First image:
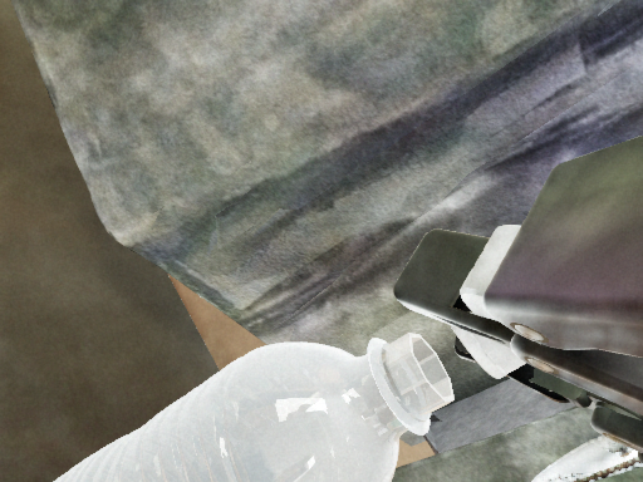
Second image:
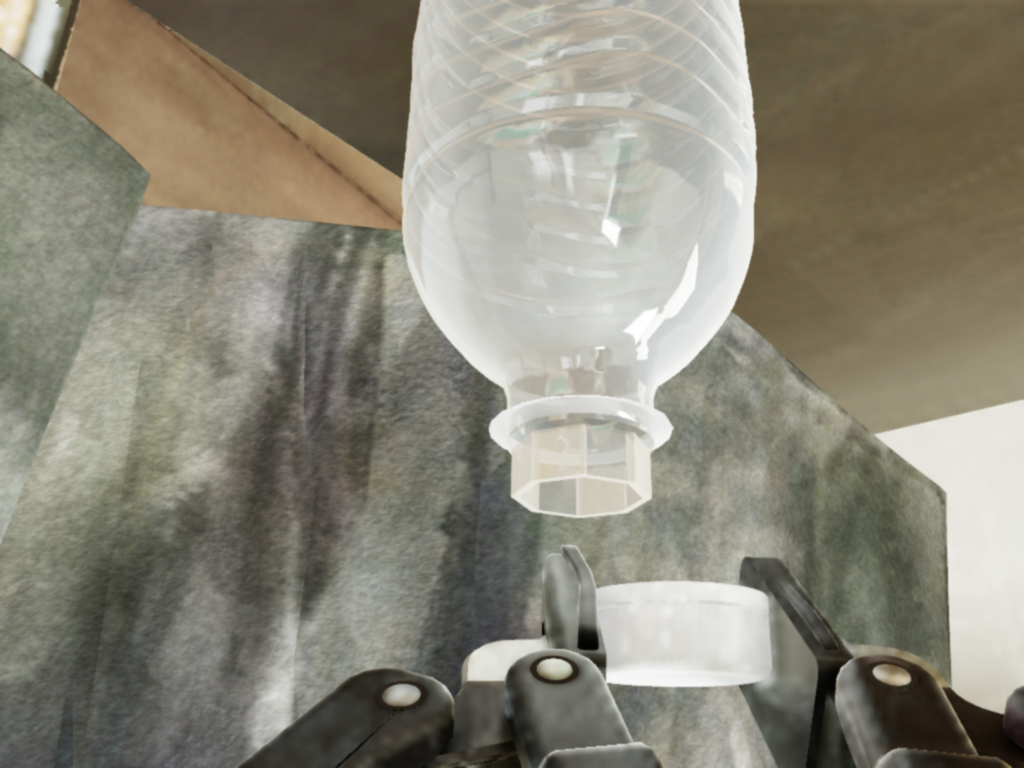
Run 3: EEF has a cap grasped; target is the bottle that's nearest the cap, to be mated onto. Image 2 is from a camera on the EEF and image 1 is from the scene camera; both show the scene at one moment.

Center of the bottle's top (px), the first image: x=431, y=365
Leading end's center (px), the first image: x=465, y=329
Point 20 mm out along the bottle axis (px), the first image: x=490, y=332
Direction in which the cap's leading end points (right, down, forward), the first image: [-0.75, 0.59, 0.30]
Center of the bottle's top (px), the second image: x=581, y=497
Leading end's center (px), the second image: x=672, y=597
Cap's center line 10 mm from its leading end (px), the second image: x=675, y=664
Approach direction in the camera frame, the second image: [0.02, -0.91, 0.42]
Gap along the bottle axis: 17.4 mm
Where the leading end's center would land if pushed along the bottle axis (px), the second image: x=667, y=490
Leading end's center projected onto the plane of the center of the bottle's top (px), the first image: x=410, y=360
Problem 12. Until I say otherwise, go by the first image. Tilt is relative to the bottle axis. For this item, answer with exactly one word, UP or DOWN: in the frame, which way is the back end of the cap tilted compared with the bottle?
UP
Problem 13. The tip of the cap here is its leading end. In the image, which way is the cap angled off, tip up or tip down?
Tip down
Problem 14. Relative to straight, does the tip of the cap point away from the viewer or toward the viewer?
toward
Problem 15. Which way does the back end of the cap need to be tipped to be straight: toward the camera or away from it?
The back end needs to be tipped toward the camera.
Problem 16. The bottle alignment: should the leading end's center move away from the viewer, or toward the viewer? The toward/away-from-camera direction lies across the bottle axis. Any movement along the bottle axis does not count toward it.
Away
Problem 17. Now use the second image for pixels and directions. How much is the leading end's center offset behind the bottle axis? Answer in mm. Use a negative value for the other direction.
-2.9
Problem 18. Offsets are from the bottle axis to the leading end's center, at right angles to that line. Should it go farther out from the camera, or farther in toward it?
Farther out from the camera, 2.9 mm.
